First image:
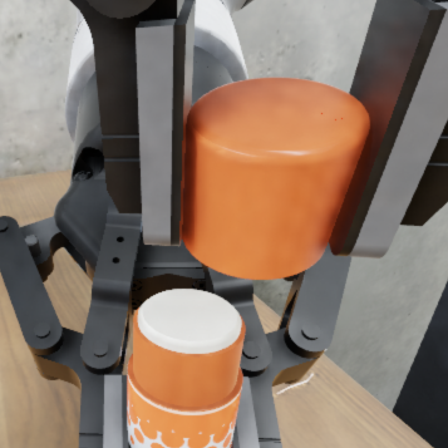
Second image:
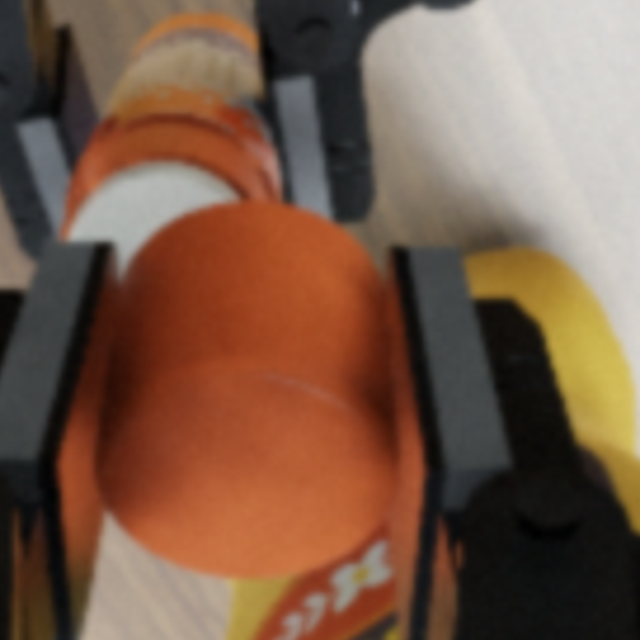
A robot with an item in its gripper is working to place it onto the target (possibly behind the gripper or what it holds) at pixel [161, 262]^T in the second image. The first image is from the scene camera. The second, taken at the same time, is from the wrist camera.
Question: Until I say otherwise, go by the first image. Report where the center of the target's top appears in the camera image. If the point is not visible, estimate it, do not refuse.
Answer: [188, 312]
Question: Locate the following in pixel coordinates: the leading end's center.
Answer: [251, 230]
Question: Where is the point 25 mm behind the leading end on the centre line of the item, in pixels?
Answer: [275, 107]
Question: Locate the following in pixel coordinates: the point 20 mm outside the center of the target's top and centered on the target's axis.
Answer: [194, 229]
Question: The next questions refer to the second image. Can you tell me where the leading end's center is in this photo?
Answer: [251, 312]
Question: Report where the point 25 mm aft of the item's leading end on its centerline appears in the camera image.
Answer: [246, 488]
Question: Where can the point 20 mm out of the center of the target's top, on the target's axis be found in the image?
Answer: [144, 327]
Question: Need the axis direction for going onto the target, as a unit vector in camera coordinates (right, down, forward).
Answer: [0.05, -0.23, 0.97]
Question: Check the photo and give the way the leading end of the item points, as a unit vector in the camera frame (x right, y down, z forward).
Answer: [0.04, -0.50, 0.87]
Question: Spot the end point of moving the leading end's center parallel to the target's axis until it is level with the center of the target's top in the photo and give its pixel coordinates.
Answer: [255, 250]
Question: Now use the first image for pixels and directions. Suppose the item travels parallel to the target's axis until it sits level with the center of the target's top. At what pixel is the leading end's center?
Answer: [238, 312]
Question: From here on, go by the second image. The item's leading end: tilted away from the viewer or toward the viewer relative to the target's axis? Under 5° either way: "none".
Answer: Toward
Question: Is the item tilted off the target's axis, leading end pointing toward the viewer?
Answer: Yes
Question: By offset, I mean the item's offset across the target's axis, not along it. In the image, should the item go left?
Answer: Yes
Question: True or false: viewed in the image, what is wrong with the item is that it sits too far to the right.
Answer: True
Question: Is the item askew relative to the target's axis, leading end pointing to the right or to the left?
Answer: Left
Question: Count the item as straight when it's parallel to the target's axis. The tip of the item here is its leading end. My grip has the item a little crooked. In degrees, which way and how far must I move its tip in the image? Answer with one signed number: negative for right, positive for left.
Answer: -3°
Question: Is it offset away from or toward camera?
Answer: Toward
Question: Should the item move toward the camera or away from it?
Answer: away
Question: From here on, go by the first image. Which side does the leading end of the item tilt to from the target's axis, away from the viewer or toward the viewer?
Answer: Away
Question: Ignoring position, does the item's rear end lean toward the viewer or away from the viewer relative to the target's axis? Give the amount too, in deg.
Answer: Toward, 17°
